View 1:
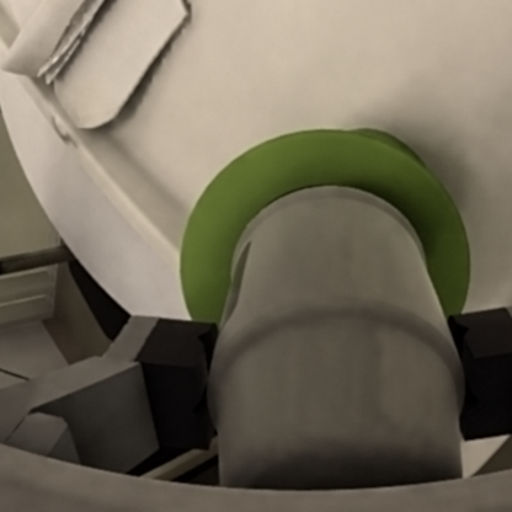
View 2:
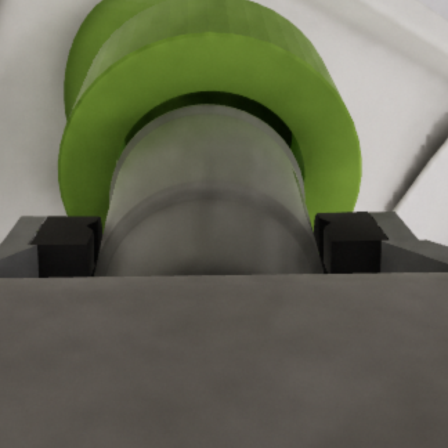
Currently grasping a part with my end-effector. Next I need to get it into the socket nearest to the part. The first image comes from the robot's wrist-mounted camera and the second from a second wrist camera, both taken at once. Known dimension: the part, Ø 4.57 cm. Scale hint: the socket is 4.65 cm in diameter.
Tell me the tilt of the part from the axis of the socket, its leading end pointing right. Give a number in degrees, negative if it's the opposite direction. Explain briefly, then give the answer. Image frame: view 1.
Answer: Leading end at [329, 276]
50 mm back along its center line: [337, 407]
If it were straight, that would be at [333, 351]
The difference has a component of 3.6 px right
At about 6.92 px/mm, that's 3.6 / 6.92 = 0.5 mm
Its tail end leans asin(0.5 / 50) = 1° that way, so its leading end points left
Answer: -1

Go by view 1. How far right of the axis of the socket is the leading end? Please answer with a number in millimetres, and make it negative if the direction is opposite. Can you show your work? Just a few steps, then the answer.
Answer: Leading end at [329, 276], socket at [325, 275]
Gap along the axis ≈ 6.9 mm
Pushed straight in, it lands at [328, 270]
Its miss has a component of 3.2 px right
Scale that way ≈ 4.01 px/mm
Offset = 3.2 / 4.01 = 0.8 mm
Answer: 0.8

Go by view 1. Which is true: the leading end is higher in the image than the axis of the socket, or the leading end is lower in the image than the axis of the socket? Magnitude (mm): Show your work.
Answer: Leading end at [329, 276], socket at [325, 275]
Gap along the axis ≈ 6.9 mm
Pushed straight in, it lands at [328, 270]
Its miss has a component of 5.1 px up in the image
Scale that way ≈ 3.78 px/mm
Offset = 5.1 / 3.78 = 1.3 mm
Answer: 1.3 mm higher

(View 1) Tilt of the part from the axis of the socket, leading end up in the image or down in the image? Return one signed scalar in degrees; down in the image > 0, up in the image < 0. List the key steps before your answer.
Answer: Leading end at [329, 276]
50 mm back along its center line: [337, 407]
If it were straight, that would be at [333, 351]
The difference has a component of 59.5 px down in the image
At about 5.83 px/mm, that's 59.5 / 5.83 = 10.2 mm
Its tail end leans asin(10.2 / 50) = 12° that way, so its leading end points up in the image
Answer: -12

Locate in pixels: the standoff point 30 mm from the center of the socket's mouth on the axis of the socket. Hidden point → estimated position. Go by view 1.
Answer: [326, 308]

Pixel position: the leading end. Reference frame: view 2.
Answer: [207, 198]

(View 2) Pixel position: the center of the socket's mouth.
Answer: [210, 179]

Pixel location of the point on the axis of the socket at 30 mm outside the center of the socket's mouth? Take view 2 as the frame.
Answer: [212, 249]

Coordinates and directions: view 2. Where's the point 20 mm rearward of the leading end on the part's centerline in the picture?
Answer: [207, 228]

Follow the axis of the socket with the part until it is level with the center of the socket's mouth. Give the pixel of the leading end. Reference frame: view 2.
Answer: [206, 183]
